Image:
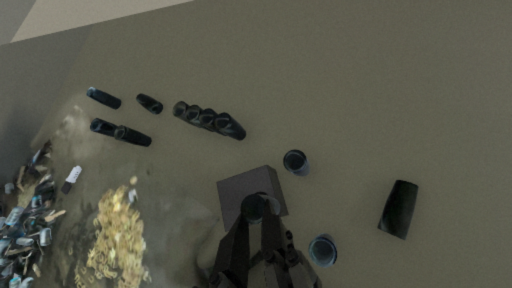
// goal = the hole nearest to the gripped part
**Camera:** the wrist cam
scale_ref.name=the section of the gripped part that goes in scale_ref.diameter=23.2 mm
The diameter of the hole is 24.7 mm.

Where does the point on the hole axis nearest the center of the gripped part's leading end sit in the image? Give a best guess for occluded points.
(259, 203)
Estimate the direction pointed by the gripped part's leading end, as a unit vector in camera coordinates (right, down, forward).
[0.35, 0.25, 0.90]
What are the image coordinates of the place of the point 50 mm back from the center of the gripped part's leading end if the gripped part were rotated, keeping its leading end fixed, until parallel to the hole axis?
(254, 207)
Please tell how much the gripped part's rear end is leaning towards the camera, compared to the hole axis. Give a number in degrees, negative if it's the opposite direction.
0
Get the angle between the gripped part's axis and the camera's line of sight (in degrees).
17°
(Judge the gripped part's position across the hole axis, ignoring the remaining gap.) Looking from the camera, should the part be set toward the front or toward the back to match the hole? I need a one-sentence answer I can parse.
It should be set toward the back.
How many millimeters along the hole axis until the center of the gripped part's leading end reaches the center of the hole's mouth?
Hard to tell from this far: about 0 to 14 mm. A closer look would help.
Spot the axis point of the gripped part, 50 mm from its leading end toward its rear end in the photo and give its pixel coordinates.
(254, 208)
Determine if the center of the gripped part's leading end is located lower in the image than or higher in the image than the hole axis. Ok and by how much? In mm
Lower, 3.9 mm
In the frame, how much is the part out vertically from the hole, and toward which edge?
3.9 mm, toward the bottom edge
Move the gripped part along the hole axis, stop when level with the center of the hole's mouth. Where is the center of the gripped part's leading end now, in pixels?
(272, 207)
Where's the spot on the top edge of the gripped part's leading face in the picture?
(271, 197)
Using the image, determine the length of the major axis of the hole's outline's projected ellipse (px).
24 px
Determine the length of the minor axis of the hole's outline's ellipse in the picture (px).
22 px
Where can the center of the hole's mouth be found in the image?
(260, 203)
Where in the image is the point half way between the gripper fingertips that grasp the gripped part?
(256, 206)
